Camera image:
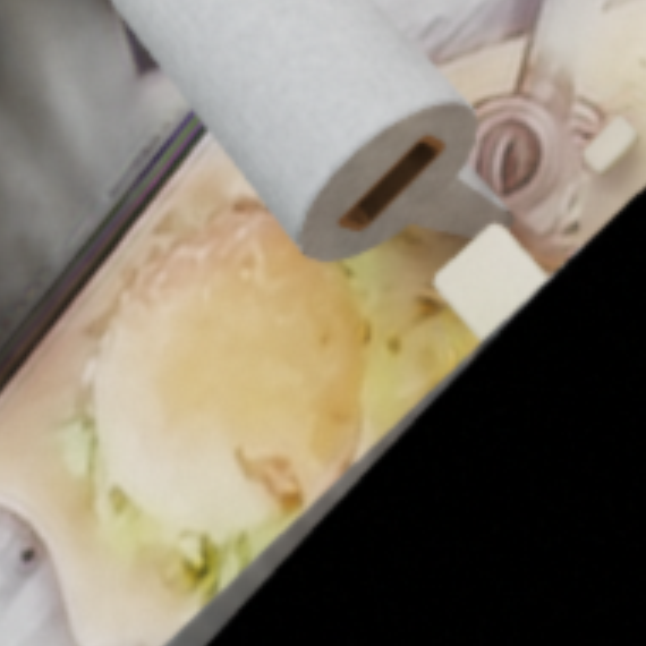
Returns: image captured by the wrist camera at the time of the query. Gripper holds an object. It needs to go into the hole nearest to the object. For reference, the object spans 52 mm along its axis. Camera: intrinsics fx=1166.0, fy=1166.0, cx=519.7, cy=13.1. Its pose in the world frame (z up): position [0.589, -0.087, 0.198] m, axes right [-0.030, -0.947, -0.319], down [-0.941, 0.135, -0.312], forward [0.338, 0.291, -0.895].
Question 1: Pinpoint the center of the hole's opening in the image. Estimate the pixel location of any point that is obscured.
[393, 184]

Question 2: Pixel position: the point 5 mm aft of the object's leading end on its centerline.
[489, 279]

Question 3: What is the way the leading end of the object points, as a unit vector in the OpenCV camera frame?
[-0.63, -0.64, 0.44]

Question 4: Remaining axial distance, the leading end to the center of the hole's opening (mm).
14 mm

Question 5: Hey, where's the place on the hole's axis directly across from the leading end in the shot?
[455, 259]

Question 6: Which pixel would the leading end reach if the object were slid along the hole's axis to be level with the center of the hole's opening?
[402, 176]

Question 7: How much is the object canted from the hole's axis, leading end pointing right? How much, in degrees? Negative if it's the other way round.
1

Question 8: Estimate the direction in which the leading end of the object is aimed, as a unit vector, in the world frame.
[0.77, 0.63, 0.00]

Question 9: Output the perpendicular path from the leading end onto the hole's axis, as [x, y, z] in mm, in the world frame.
[-1.0, 1.2, 0.4]

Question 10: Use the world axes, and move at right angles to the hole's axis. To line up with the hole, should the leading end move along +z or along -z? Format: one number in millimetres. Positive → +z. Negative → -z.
0

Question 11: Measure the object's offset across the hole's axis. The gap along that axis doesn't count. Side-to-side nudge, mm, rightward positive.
-2 mm

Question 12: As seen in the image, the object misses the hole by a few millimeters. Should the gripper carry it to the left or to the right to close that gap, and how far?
To the left, 2 mm

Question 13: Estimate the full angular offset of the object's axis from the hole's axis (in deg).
1°

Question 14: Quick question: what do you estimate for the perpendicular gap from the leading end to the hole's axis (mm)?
2 mm
